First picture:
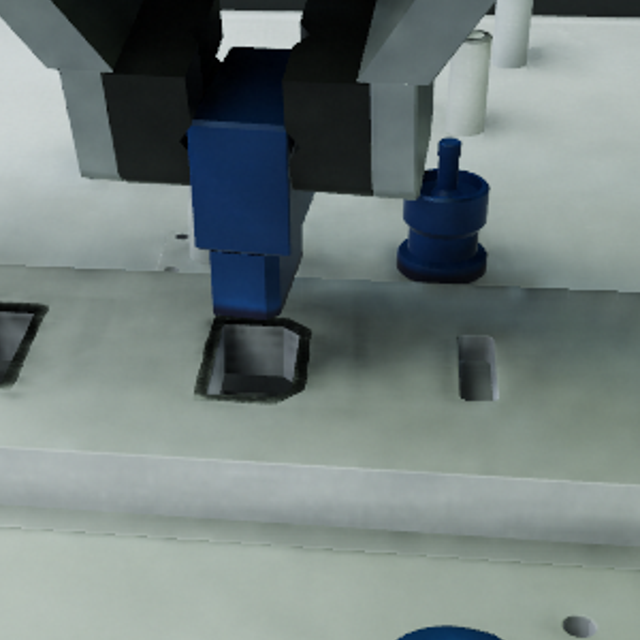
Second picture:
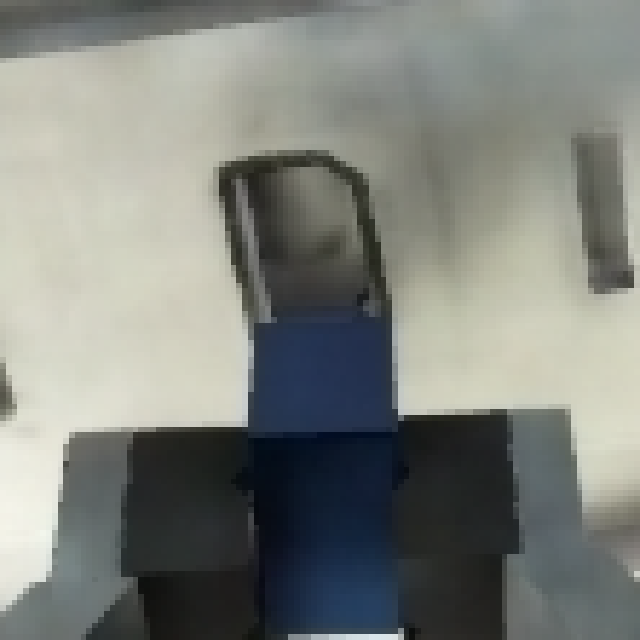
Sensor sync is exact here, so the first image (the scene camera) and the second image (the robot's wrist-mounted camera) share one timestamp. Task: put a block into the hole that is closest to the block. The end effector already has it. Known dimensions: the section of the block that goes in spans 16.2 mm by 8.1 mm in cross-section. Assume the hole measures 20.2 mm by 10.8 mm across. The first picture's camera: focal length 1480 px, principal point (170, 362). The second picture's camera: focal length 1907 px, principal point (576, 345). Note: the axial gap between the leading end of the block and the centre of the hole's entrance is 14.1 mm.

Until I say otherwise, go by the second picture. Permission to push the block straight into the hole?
No. Swing the block's tail end 7 degrees toward the camera, pivoting on its leading end. Turn it 7 degrees counterclockwise, as seen from its tail end. Shift the block 2.0 mm left and 5.2 mm toward the camera. Then push it straight in.
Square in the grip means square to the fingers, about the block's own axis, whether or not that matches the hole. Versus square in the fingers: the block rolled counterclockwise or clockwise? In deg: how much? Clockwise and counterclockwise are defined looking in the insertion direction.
Clockwise, 1 degree
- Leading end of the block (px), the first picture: (260, 281)
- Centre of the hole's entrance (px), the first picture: (255, 357)
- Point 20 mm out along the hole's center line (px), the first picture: (256, 219)
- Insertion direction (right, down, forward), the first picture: [0.03, 0.87, 0.50]
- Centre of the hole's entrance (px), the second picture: (308, 265)
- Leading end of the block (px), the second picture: (330, 381)
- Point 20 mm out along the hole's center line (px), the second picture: (307, 359)
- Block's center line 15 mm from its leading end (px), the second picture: (329, 480)
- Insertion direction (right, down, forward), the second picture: [-0.12, -0.44, 0.89]
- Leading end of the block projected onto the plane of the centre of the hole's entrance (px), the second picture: (329, 314)
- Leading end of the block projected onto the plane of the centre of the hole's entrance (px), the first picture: (259, 378)
